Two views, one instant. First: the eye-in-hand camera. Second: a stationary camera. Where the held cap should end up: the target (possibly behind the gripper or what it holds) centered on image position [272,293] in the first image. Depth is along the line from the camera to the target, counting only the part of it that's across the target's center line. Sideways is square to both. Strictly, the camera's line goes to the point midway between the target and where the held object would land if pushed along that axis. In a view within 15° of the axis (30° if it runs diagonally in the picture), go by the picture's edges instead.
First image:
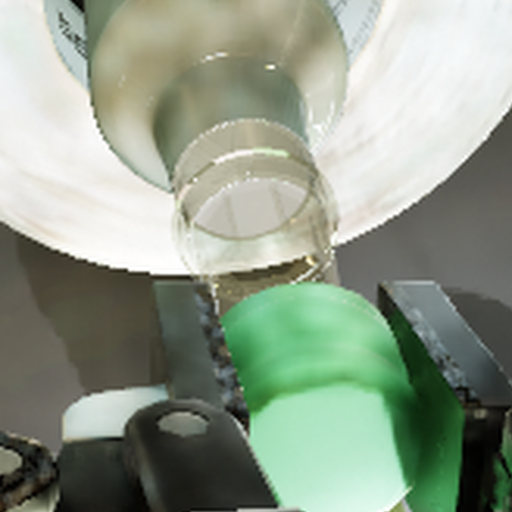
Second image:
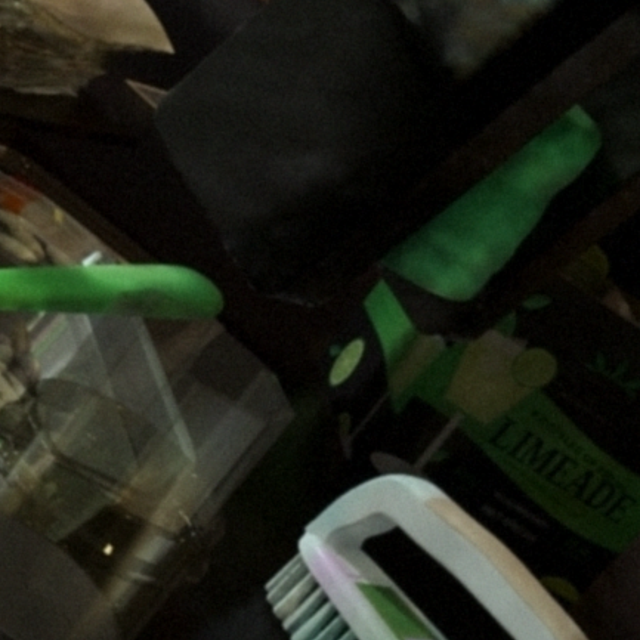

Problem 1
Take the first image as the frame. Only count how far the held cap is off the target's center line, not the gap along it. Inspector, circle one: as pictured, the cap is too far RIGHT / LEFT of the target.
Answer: Right
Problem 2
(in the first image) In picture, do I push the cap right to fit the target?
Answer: No
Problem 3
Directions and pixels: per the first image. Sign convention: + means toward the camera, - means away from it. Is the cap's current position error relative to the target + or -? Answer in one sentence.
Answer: The error is +.
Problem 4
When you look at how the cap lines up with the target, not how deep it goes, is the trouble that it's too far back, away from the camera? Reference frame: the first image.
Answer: No
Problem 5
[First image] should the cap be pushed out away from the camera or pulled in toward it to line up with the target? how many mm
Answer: pushed out away from the camera, 3.2 mm
